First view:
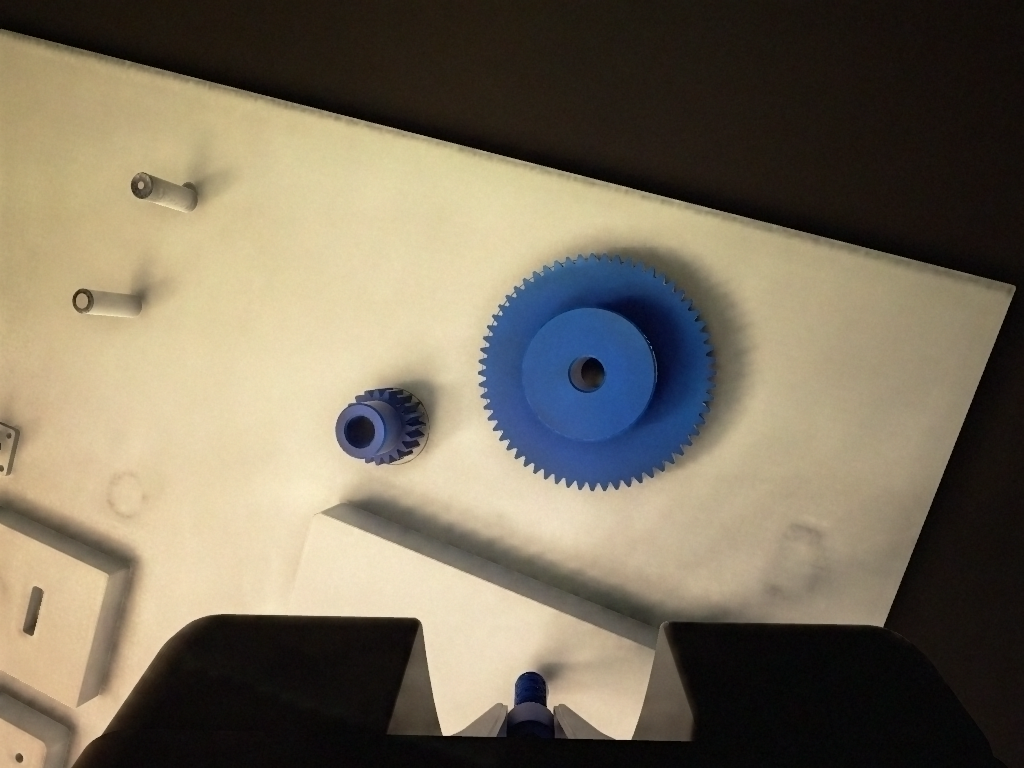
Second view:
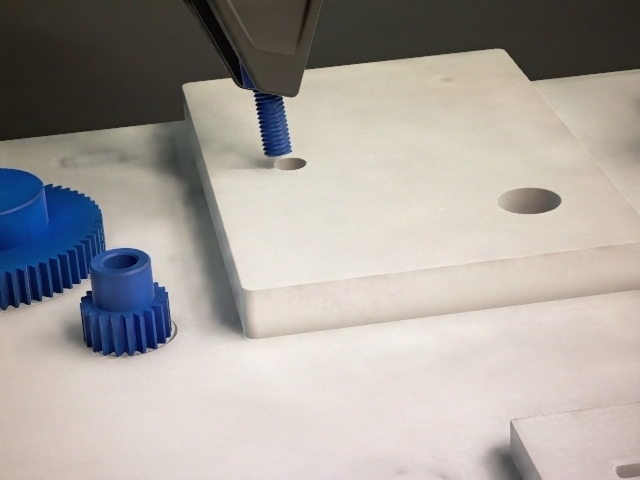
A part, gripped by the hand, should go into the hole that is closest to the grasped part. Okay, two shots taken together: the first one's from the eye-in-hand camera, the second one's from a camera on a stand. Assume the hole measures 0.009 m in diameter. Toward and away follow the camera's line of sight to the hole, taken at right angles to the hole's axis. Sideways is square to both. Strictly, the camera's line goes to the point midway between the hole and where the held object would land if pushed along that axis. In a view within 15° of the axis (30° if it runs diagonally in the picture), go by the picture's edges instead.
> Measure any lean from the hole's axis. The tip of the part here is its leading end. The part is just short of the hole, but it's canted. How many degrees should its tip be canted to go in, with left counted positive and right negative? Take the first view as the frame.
-10°

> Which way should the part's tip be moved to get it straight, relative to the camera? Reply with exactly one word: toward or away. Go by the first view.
toward

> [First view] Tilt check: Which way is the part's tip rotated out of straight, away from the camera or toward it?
The tip is rotated 5° away from the camera.

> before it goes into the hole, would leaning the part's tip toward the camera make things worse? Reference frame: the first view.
no

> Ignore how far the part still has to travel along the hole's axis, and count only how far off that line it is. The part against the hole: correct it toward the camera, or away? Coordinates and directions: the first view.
away
